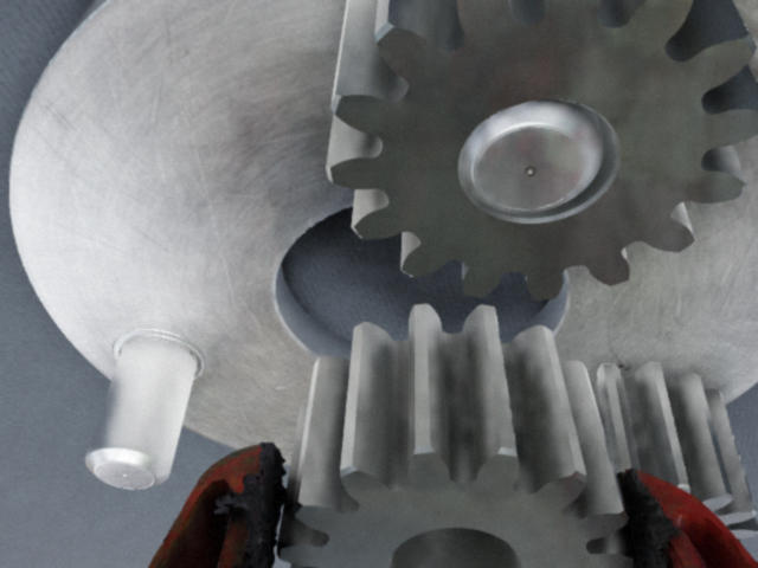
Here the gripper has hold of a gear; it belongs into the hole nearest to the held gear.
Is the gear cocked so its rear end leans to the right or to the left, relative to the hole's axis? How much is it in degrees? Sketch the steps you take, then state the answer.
Leading end at [446, 416]
20 mm back along its center line: [452, 532]
If it were straight, that would be at [447, 550]
The difference has a component of 4.0 px to the right
At about 7.91 px/mm, that's 4.0 / 7.91 = 0.5 mm
Its rear end leans asin(0.5 / 20) = 1° that way, so its leading end points to the left
=> 1 deg right
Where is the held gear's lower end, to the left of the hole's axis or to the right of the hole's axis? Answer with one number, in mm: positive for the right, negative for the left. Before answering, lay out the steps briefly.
Leading end at [446, 416], hole at [419, 305]
Gap along the axis ≈ 25.8 mm
Pushed straight in, it lands at [444, 283]
Its miss has a component of 24.9 px to the right
Scale that way ≈ 5.83 px/mm
Offset = 24.9 / 5.83 = 4.3 mm
=> 4.3
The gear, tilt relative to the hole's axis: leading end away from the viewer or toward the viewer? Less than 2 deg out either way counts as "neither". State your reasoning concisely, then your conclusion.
If it were straight, the gear would be seen about 59° from end-on
It's seen about 46° from end-on
Its rear end leans 59 - 46 = 13° toward the viewer, so its leading end points away from the viewer
=> Away
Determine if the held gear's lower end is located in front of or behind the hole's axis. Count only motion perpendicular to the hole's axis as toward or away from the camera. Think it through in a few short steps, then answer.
Leading end at [446, 416], hole at [419, 305]
Gap along the axis ≈ 25.8 mm
Pushed straight in, it lands at [444, 283]
Its miss has a component of 22.2 px toward the viewer
Scale that way ≈ 3.76 px/mm
Offset = 22.2 / 3.76 = 5.9 mm
=> In front
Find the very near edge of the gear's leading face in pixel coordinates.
[447, 300]
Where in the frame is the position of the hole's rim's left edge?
[275, 304]
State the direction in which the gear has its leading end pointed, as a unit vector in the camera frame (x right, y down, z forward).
[0.03, -0.58, 0.81]
